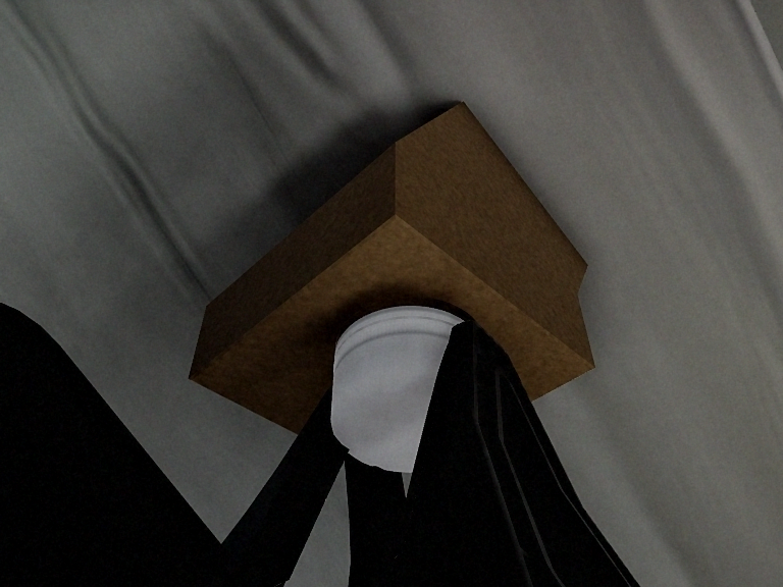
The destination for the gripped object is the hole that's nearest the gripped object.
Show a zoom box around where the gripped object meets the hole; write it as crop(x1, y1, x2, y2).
crop(200, 160, 550, 510)
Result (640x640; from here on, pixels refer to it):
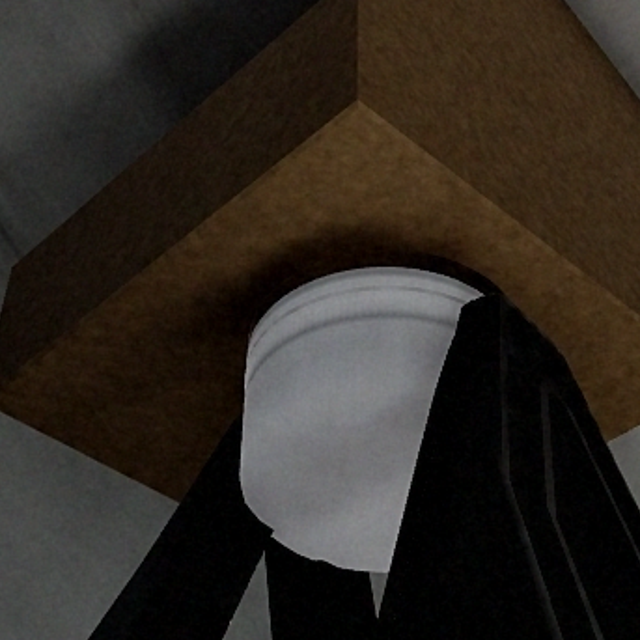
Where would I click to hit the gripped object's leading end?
x=383, y=359
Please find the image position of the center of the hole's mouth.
x=385, y=345
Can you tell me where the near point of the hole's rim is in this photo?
x=383, y=249
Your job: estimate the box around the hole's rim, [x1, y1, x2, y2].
[248, 249, 521, 428]
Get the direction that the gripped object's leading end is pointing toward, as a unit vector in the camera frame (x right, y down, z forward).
[0.00, -0.71, 0.70]
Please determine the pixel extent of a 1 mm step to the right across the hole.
7.6
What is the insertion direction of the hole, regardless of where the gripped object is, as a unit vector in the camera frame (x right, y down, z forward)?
[0.00, -0.71, 0.70]
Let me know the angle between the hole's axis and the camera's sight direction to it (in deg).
50
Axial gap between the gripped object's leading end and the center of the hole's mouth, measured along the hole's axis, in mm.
12.2 mm
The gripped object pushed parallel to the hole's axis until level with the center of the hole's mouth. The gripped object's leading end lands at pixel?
x=382, y=284
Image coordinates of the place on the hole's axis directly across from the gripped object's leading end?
x=386, y=419
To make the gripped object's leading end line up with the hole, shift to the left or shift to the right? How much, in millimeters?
0.3 mm right
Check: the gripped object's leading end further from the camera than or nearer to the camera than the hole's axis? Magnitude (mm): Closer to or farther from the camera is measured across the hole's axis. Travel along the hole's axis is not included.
11.7 mm nearer
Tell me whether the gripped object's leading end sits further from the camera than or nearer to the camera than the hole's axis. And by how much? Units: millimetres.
11.7 mm nearer
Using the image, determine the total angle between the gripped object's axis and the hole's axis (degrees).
0
